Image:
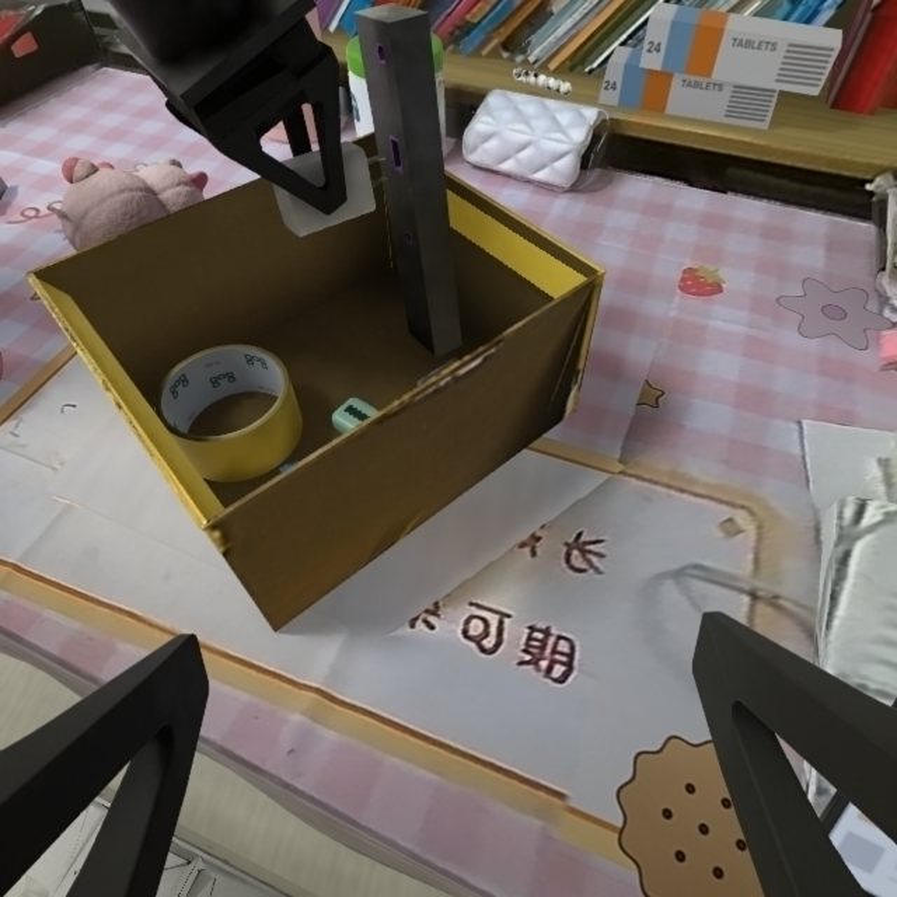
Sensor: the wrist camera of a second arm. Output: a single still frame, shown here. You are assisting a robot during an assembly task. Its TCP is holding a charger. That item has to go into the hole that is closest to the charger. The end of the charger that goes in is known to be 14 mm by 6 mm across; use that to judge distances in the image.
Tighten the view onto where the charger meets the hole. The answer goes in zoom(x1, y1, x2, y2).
zoom(280, 90, 430, 240)
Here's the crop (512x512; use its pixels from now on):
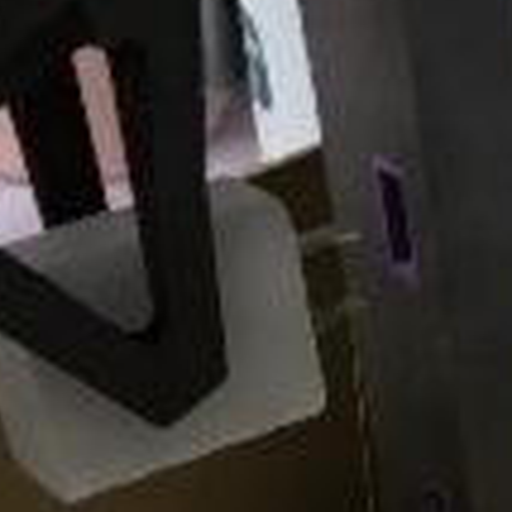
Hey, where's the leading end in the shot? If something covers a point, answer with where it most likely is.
(358, 266)
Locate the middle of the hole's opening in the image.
(397, 224)
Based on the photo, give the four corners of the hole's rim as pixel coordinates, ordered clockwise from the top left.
(377, 166), (401, 179), (416, 280), (393, 266)
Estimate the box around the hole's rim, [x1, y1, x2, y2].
[377, 166, 416, 280]
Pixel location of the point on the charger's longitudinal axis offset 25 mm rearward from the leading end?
(228, 310)
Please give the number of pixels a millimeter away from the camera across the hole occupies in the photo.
2.4
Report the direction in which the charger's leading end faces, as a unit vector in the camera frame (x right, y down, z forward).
[0.84, -0.44, 0.33]
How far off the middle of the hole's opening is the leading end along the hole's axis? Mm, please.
5.0 mm
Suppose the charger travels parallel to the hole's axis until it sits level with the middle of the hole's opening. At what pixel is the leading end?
(384, 257)
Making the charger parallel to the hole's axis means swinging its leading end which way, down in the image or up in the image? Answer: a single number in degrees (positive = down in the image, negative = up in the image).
0
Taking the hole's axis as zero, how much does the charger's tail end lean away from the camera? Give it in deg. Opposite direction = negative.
-1
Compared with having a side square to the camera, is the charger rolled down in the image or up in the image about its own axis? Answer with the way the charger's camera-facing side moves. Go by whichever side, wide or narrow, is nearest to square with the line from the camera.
down
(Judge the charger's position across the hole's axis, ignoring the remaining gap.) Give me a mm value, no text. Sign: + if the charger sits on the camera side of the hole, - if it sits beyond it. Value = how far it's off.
-9.5
